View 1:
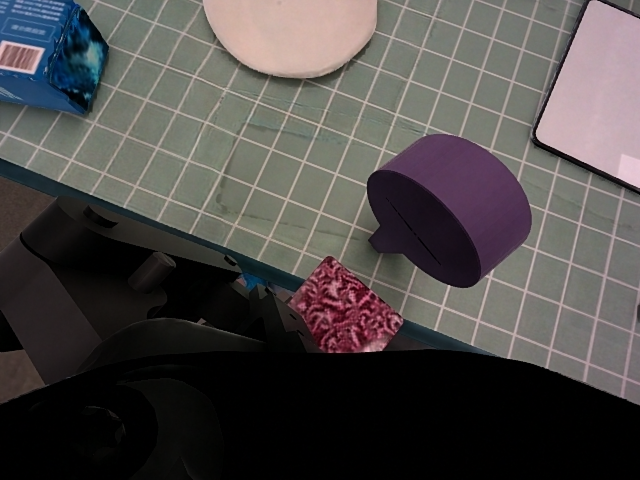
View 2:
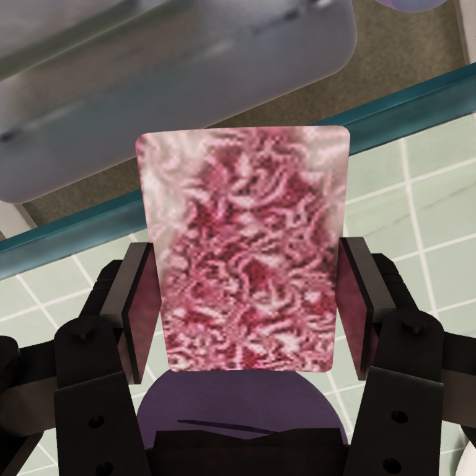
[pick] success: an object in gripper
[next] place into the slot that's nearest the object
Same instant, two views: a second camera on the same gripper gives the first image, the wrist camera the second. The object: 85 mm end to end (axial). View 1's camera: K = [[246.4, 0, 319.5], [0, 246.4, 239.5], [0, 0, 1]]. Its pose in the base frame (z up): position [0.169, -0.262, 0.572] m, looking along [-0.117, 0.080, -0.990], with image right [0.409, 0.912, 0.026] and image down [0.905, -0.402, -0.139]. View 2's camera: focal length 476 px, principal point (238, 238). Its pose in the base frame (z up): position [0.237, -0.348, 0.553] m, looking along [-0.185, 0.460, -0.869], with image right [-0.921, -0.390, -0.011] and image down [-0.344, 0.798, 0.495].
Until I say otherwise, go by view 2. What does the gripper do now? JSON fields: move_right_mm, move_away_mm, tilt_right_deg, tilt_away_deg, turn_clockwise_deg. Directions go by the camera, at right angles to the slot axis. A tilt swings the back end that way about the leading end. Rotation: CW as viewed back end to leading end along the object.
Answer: {"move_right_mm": 2.9, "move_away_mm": 15.4, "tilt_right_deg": 11, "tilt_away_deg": 2, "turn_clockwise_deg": 0}
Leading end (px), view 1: (366, 286)
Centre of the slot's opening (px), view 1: (412, 231)
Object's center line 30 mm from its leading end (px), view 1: (332, 328)
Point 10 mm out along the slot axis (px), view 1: (401, 241)
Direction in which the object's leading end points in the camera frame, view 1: [0.65, -0.75, 0.12]
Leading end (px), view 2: (250, 370)
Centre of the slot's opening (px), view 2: (244, 428)
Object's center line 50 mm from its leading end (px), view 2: (246, 246)
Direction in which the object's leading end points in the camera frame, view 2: [0.04, 0.87, 0.49]
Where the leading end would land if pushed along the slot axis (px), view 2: (229, 457)
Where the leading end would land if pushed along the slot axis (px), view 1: (429, 235)
